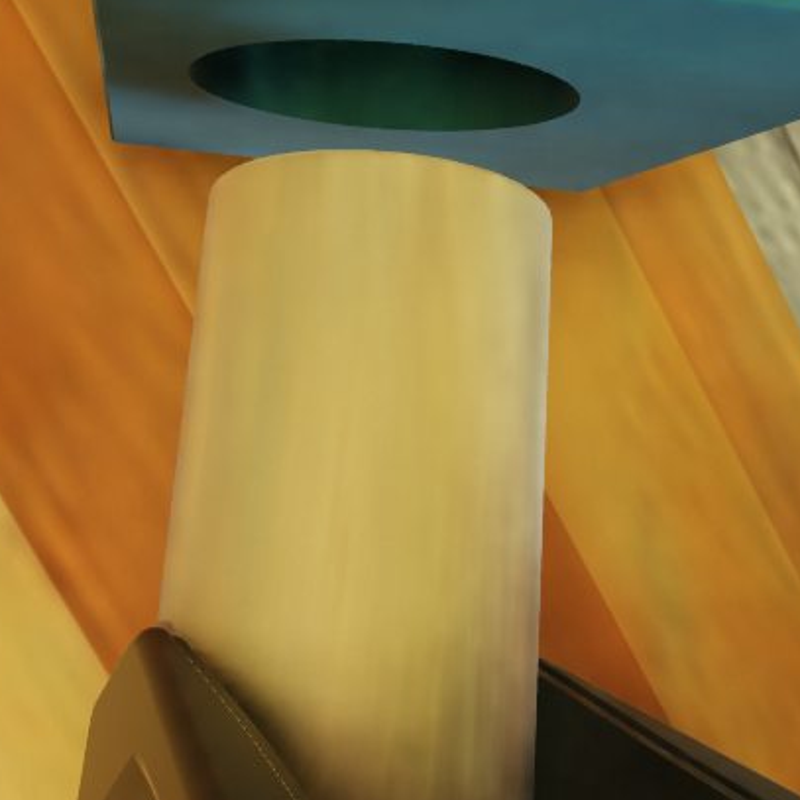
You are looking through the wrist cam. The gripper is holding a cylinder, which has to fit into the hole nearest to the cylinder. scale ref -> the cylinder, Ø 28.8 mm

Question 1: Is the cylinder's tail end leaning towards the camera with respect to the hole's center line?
yes
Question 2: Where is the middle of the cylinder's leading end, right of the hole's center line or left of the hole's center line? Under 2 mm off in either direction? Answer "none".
none
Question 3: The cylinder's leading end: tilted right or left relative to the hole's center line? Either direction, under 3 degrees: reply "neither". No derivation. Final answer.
neither
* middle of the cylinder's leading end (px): (379, 205)
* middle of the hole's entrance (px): (382, 92)
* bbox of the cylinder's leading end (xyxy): [210, 145, 552, 251]
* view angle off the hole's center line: 77 degrees
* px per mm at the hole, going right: 11.6
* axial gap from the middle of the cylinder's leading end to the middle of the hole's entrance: 0.0099 m
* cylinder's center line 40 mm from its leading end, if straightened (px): (340, 695)
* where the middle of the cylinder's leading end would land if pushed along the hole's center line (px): (388, 91)
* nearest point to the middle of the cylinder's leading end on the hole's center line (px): (373, 205)
